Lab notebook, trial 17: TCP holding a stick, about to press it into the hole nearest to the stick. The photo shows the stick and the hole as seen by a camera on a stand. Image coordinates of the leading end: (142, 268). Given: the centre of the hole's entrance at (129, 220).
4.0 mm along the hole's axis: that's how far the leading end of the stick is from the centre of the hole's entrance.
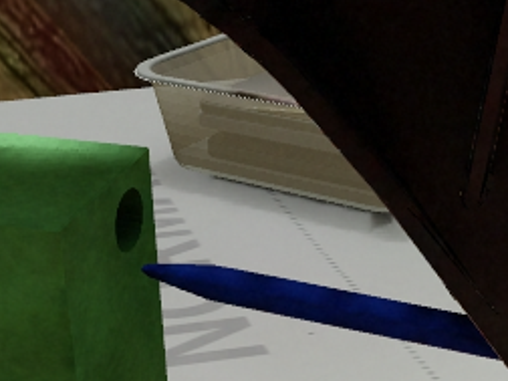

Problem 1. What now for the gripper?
Swing the stick's back end 3° up in the image and 10° towards the camera, pivoting on its leading end. Shift the stick 8.0 mm up in the image. Then guide it straight in.

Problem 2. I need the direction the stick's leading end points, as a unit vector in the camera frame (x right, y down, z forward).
[-0.95, -0.20, 0.24]

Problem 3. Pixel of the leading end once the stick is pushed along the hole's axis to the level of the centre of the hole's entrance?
(121, 265)

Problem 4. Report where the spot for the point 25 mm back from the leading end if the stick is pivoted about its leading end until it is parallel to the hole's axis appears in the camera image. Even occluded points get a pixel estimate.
(279, 287)
